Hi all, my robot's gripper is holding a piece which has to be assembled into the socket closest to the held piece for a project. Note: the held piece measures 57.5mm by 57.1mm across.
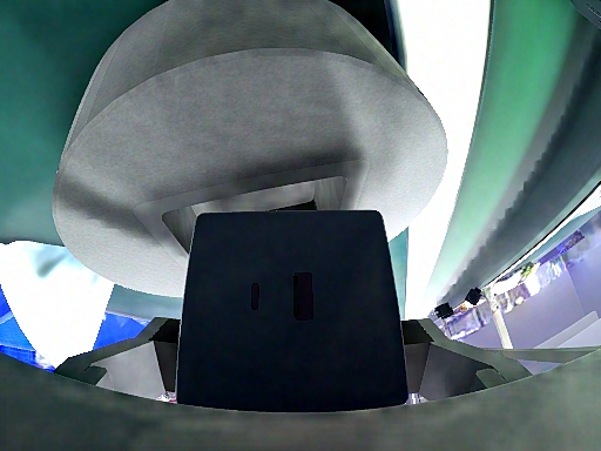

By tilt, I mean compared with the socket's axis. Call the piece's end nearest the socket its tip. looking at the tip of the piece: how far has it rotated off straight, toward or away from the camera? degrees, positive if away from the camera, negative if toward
+4°

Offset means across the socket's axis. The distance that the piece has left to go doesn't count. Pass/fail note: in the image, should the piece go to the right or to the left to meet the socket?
To the left

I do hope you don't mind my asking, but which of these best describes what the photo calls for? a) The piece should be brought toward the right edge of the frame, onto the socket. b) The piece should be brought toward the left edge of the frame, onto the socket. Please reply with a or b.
b

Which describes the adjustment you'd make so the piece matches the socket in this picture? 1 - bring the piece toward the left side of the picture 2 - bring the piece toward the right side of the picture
1

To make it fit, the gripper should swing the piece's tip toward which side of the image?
Left

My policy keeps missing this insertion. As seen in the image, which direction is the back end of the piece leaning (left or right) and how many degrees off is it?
Left, 12 degrees
